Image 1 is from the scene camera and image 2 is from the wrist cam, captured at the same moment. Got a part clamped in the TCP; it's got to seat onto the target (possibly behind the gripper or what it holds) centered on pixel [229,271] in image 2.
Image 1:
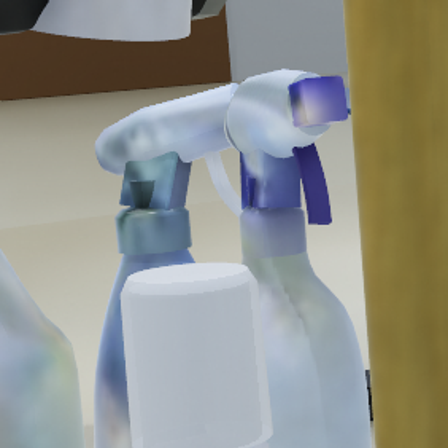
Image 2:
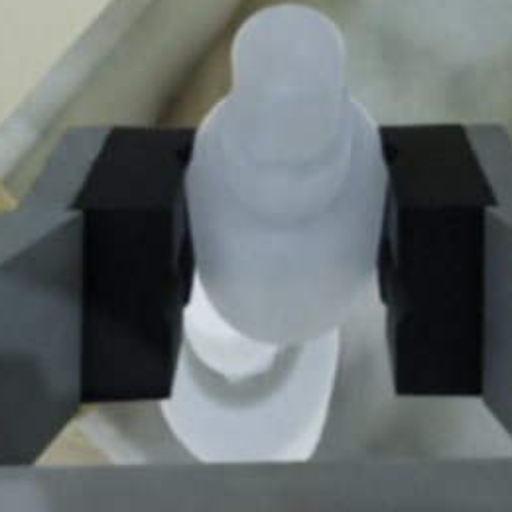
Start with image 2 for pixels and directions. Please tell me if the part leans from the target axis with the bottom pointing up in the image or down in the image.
down

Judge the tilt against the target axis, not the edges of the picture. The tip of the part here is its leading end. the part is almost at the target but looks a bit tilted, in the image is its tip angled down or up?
its tip is angled down.

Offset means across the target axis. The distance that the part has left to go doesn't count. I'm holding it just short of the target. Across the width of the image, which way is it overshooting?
To the right.

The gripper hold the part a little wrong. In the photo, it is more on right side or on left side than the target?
Right side
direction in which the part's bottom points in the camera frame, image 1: [-0.11, 0.96, 0.27]
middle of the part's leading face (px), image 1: (98, 25)
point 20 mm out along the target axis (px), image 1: (173, 116)
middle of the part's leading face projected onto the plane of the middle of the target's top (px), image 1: (123, 285)
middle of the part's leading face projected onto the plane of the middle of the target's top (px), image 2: (289, 293)

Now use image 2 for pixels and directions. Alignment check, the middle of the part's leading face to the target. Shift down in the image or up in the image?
up

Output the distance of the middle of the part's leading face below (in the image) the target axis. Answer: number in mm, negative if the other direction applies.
+3
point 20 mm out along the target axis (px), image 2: (218, 233)

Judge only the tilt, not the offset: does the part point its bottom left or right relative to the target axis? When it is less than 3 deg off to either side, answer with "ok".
ok
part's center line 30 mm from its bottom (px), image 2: (287, 70)
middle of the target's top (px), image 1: (187, 272)
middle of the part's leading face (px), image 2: (286, 231)

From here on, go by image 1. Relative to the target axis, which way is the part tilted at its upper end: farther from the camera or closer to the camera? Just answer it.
closer

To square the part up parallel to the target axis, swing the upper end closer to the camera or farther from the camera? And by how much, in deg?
farther, 8 deg
